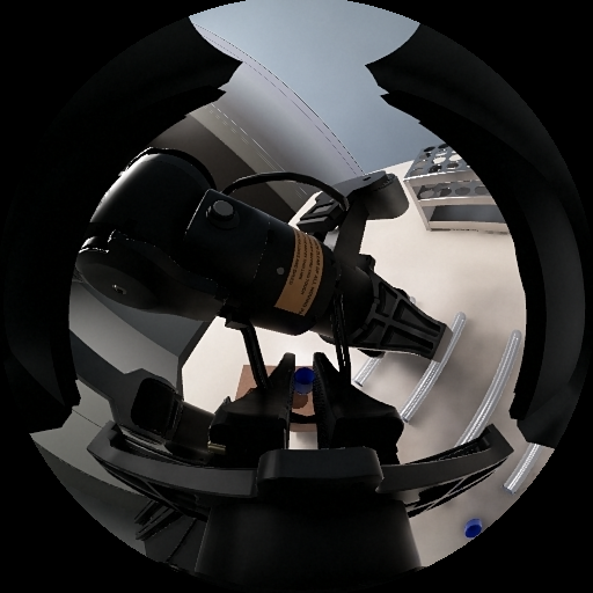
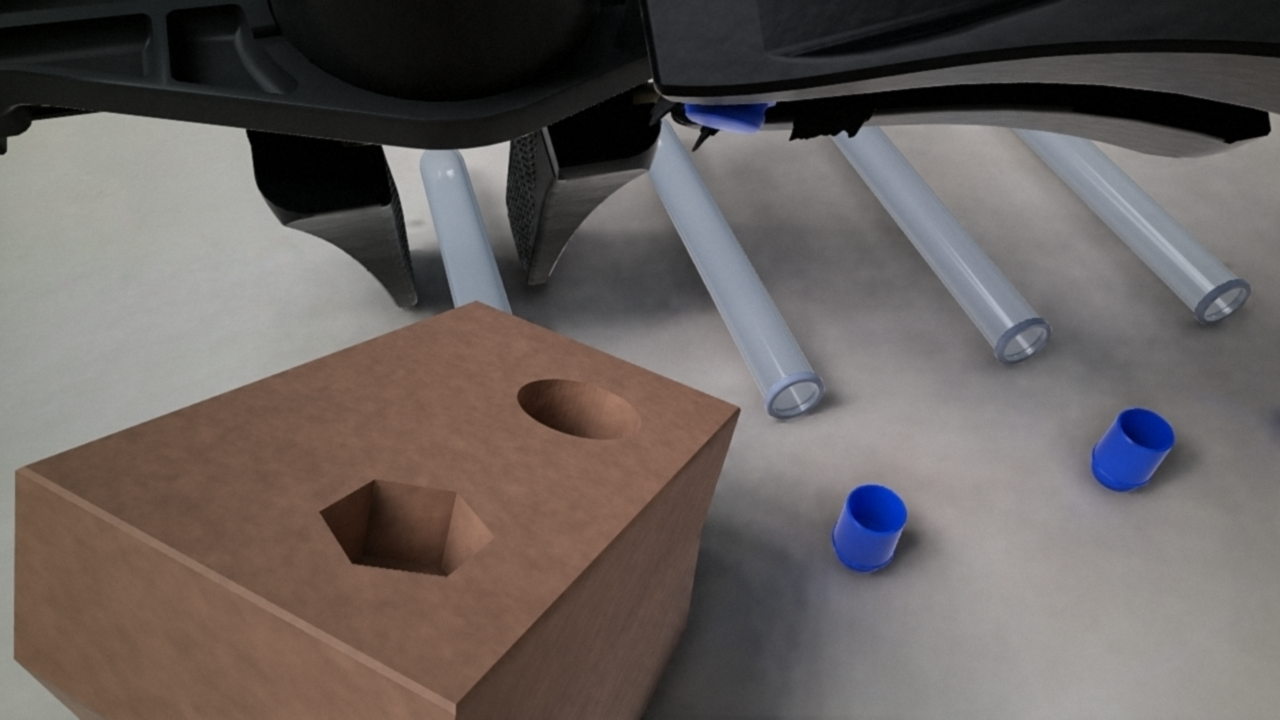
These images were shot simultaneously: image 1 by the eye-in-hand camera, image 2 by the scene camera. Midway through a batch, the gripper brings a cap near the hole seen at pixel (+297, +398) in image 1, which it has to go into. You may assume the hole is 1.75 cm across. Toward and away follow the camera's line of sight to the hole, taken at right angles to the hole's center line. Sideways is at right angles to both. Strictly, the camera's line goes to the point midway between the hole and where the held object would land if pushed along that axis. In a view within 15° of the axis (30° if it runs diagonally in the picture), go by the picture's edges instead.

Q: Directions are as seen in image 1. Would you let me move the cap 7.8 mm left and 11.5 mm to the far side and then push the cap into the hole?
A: No. Tilt the cap's back end 15° left, pivoting on its leading end. Then make that move, and guide it straight in.
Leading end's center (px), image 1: [303, 388]
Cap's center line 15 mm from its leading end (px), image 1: [304, 376]
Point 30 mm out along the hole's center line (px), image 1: [288, 386]
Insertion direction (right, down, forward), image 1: [0.21, 0.70, 0.68]
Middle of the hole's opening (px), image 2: [579, 407]
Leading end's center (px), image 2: [721, 125]
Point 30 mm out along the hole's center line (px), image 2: [633, 199]
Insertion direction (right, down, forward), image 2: [-0.25, 0.90, 0.36]
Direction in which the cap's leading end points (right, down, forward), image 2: [-0.21, 0.97, 0.12]
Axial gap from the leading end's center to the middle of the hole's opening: 40.5 mm
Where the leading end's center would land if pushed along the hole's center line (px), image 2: [645, 393]
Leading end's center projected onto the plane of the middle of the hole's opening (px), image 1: [312, 404]

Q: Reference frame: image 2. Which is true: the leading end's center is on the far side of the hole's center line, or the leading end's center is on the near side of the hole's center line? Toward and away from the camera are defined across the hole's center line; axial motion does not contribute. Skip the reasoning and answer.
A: Far side

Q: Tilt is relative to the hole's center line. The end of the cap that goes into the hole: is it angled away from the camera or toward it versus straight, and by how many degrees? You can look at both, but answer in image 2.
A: Toward the camera, 14°

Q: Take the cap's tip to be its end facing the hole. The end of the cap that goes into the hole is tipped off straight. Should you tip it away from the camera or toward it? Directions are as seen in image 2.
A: away
